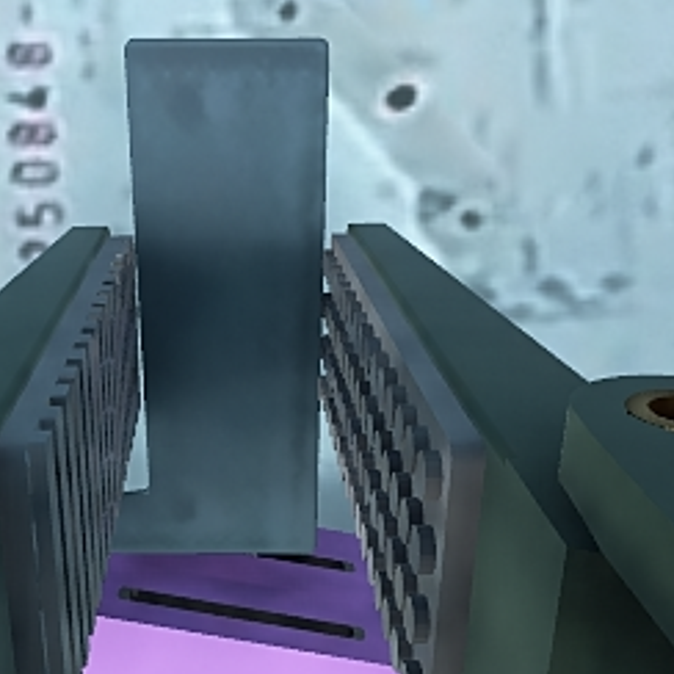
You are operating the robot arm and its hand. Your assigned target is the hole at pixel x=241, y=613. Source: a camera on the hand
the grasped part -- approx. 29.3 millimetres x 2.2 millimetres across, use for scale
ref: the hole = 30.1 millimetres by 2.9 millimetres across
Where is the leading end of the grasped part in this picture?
(210, 553)

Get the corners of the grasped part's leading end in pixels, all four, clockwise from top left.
(108, 547), (312, 552), (313, 559), (107, 555)

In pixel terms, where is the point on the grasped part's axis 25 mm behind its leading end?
(215, 380)

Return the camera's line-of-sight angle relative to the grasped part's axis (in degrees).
62 deg

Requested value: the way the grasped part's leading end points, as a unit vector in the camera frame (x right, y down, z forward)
[-0.02, 0.92, 0.40]

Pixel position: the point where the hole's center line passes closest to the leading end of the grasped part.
(247, 587)

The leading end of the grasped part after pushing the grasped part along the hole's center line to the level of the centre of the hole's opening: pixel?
(205, 578)

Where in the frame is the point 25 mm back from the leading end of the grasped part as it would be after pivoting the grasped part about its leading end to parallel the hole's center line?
(242, 383)

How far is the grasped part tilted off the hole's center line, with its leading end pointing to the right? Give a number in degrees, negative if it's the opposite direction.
8

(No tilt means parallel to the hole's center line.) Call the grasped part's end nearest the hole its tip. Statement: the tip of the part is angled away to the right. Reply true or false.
true

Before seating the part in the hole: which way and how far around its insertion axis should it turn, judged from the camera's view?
clockwise 3°

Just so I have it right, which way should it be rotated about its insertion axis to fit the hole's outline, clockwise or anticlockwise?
Clockwise

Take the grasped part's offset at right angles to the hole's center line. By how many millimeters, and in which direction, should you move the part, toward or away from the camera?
6.9 mm toward the camera

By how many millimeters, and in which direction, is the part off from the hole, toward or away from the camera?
6.9 mm away from the camera

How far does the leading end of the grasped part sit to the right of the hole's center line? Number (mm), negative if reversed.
-5.7

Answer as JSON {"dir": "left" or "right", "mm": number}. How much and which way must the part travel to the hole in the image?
{"dir": "right", "mm": 5.7}
